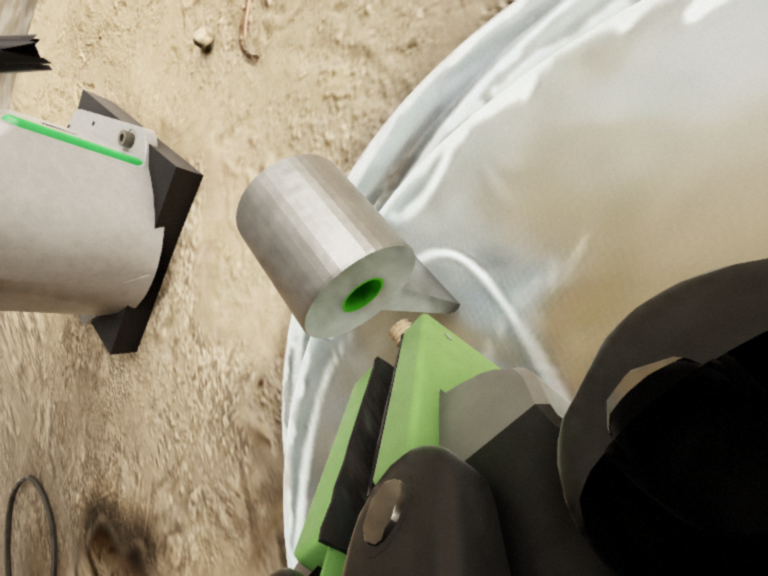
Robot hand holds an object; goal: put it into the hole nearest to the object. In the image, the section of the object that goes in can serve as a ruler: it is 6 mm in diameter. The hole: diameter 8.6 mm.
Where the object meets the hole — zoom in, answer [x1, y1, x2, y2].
[290, 250, 420, 380]
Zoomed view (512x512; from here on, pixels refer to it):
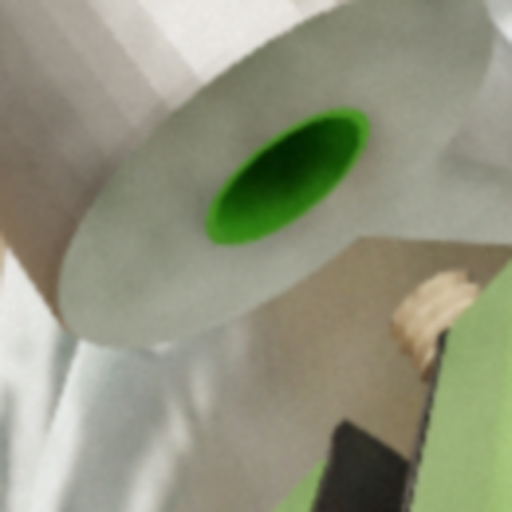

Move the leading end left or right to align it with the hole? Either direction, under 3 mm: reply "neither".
neither

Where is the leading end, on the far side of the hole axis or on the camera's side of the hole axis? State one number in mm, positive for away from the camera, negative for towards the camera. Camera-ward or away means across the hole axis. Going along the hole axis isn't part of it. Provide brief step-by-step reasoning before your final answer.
Leading end at x=426, y=299, hole at x=289, y=178
Gap along the axis ≈ 5.4 mm
Pushed straight in, it lands at x=371, y=229
Its miss has a component of 90.1 px away from the camera
Scale that way ≈ 6.9 px/mm
Offset = 90.1 / 6.9 = 13.1 mm
Final answer: 13.1

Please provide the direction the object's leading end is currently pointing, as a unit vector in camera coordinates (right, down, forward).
[-0.57, -0.70, 0.43]
